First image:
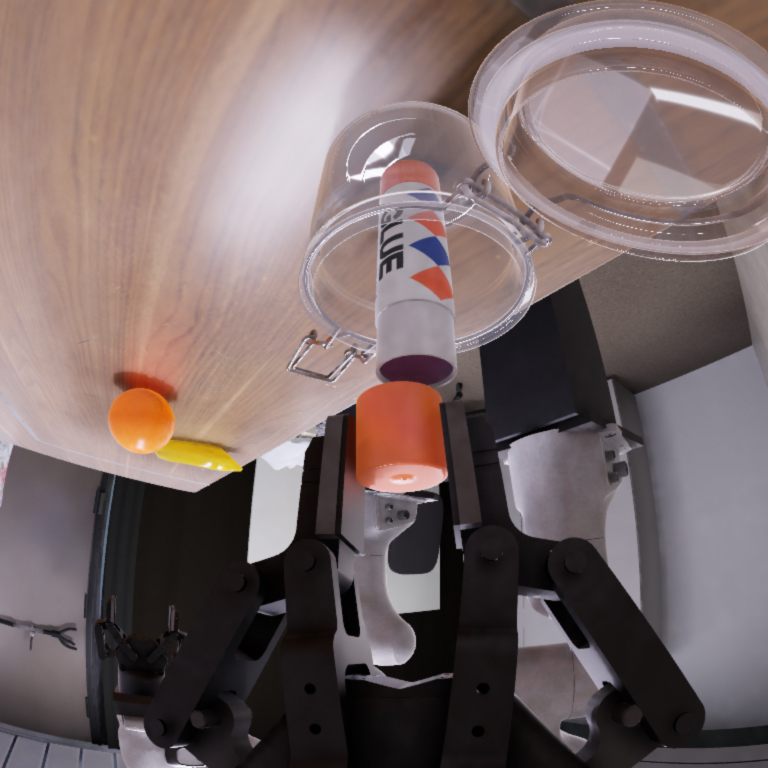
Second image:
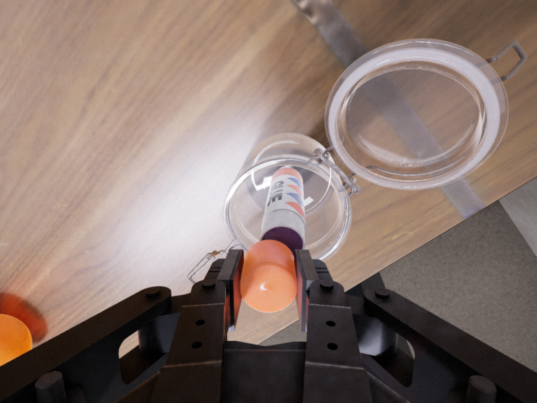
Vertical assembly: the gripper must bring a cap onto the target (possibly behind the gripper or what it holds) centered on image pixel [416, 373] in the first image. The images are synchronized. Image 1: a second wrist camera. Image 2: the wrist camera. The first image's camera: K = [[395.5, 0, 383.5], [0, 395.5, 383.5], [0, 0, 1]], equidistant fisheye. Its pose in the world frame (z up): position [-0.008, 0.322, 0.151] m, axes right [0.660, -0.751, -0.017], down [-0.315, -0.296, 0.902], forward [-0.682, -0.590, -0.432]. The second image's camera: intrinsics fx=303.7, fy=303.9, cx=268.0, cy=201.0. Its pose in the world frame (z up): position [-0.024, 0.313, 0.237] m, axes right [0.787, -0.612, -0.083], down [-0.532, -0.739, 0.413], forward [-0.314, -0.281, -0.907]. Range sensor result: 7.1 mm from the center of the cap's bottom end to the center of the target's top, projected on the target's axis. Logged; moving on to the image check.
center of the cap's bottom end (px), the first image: [399, 404]
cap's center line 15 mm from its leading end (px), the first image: [401, 448]
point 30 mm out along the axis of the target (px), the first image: [417, 470]
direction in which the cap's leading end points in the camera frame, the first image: [-0.03, -0.83, 0.55]
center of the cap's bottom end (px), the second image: [269, 262]
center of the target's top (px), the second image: [281, 245]
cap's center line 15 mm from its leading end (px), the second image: [268, 277]
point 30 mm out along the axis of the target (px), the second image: [279, 281]
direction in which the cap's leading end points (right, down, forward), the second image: [0.01, -0.30, 0.96]
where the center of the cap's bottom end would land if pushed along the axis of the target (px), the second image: [270, 255]
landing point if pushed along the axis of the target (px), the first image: [399, 384]
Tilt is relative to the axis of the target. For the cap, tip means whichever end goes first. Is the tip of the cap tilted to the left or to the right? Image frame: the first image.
The tip is tilted to the left.
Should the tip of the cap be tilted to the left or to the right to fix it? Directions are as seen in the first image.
The tip should be tilted to the right.
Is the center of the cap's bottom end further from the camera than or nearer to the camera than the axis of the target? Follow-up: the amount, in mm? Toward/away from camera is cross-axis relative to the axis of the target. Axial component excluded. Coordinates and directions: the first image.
7.5 mm further
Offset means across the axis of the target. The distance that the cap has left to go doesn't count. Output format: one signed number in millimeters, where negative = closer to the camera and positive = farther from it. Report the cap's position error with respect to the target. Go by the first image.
7.5
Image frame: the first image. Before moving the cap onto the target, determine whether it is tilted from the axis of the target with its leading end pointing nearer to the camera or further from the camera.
further
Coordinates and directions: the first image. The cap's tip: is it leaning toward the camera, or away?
away
